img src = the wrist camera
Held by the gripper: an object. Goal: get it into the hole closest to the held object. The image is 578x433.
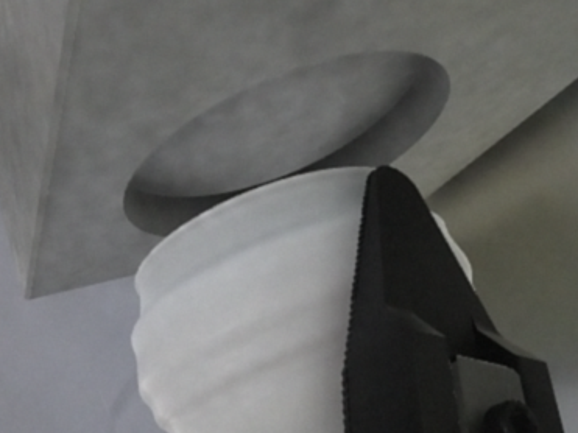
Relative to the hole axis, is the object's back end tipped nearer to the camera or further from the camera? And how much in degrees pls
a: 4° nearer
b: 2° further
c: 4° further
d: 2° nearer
a

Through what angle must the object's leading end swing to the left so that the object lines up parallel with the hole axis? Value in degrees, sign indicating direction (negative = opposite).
1

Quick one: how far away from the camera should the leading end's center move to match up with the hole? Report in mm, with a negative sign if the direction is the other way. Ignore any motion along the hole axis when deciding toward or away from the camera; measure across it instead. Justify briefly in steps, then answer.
Leading end at (275,241), hole at (293,161)
Gap along the axis ≈ 11.1 mm
Pushed straight in, it lands at (254,191)
Its miss has a component of 12.5 px further from the camera
Scale that way ≈ 1.89 px/mm
Offset = 12.5 / 1.89 = 6.6 mm
So: -6.6
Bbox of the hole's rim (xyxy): [124, 51, 449, 238]
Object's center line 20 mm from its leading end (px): (312,339)
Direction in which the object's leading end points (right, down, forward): [-0.36, -0.86, 0.36]
